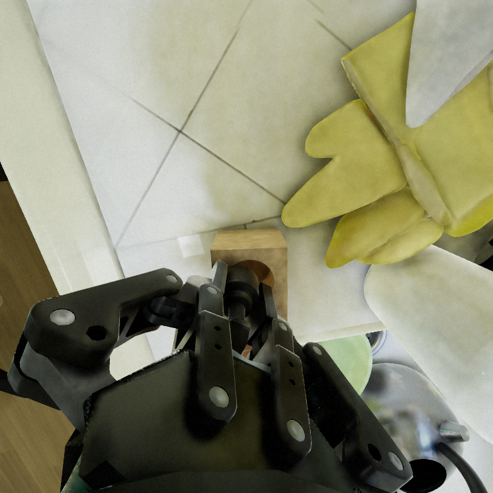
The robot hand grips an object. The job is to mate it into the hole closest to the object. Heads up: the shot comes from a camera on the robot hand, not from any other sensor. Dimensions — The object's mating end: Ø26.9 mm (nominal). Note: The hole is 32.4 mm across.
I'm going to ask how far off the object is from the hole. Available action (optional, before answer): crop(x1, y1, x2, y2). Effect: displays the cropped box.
crop(160, 240, 300, 380)
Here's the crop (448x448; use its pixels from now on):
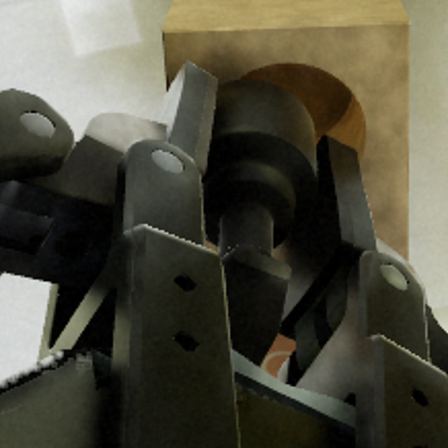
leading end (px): x=249, y=137
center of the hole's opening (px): x=288, y=135
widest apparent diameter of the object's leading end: 133 px
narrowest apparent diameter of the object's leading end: 116 px
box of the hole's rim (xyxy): [210, 63, 366, 204]
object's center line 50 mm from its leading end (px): x=238, y=295
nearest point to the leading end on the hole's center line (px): x=288, y=140
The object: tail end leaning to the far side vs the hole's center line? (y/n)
yes
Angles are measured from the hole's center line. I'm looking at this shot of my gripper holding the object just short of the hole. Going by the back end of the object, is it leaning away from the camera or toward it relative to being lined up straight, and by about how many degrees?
Away from the camera, 3°
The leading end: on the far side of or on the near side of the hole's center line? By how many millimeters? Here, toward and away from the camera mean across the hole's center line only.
near side, 0.6 mm
